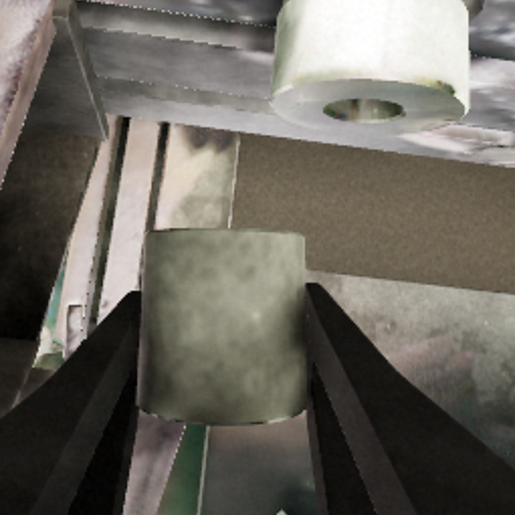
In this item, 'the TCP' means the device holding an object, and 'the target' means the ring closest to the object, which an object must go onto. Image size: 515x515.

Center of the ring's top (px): (363, 111)
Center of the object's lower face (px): (224, 234)
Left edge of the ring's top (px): (268, 105)
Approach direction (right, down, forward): [0.11, -0.96, 0.25]
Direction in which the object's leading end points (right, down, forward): [0.02, -0.96, 0.26]
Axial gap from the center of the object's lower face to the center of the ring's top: 28.2 mm
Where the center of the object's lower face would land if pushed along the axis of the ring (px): (238, 108)

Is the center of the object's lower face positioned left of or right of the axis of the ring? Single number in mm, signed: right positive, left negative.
-27.3

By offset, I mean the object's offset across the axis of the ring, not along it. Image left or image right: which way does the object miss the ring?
Image left

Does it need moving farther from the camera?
No.

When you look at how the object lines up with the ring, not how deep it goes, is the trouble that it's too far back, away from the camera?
Yes

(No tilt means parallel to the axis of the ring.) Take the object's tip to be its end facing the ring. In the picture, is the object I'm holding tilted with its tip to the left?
Yes
